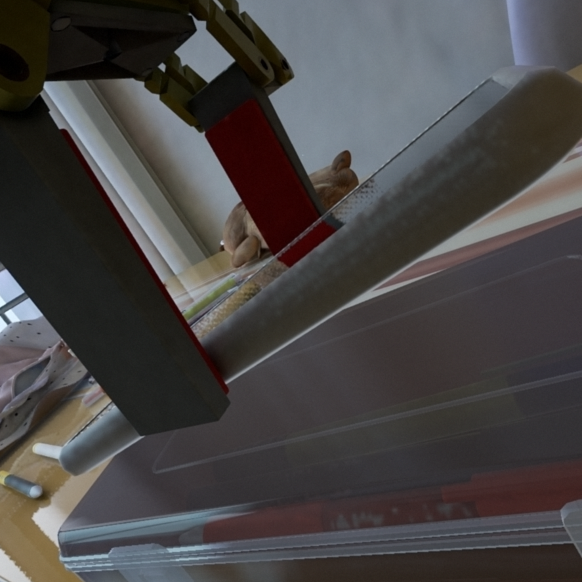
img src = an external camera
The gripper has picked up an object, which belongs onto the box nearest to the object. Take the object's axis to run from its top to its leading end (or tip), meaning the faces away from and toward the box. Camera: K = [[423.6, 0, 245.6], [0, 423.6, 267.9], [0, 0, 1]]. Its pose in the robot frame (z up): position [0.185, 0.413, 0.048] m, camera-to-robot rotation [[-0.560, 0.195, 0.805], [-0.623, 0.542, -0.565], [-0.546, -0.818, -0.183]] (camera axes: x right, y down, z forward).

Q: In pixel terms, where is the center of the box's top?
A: [335, 373]
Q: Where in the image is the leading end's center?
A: [272, 315]
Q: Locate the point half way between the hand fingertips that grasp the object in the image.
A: [280, 338]
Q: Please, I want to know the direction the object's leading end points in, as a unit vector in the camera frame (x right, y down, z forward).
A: [0.66, 0.75, 0.02]
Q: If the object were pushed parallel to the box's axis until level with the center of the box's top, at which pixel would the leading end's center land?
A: [308, 370]
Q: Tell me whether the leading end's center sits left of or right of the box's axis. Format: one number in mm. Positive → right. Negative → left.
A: -5.6
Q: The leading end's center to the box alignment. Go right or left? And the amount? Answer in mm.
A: Right, 5.6 mm
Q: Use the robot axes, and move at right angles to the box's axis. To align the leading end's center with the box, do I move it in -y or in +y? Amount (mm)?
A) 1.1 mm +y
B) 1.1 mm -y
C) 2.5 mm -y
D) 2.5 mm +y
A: A
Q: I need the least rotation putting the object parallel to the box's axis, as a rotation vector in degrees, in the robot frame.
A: [1, -12, 0]
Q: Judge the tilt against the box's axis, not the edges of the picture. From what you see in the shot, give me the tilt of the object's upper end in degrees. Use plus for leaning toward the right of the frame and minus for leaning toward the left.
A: -8.0°
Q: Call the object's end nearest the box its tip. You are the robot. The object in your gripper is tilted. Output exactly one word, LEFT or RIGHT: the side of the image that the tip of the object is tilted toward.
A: RIGHT
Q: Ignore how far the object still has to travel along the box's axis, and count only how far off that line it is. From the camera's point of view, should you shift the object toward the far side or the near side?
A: The near side
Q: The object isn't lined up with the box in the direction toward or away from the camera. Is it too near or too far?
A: Too far
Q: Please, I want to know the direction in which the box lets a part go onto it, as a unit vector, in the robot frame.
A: [0.00, 0.00, -1.00]
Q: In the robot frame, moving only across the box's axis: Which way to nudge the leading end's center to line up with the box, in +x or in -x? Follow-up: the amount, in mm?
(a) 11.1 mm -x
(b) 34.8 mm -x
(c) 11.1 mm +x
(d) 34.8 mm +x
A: a
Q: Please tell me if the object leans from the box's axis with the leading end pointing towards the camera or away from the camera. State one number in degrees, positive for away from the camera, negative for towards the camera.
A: -9.5
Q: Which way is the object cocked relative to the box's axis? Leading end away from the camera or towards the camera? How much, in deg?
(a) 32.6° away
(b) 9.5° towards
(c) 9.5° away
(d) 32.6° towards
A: b
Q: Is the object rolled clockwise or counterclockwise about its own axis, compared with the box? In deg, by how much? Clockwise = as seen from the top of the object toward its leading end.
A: Clockwise, 3.5°
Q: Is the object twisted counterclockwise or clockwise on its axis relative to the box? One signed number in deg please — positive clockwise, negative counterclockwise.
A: 3.5
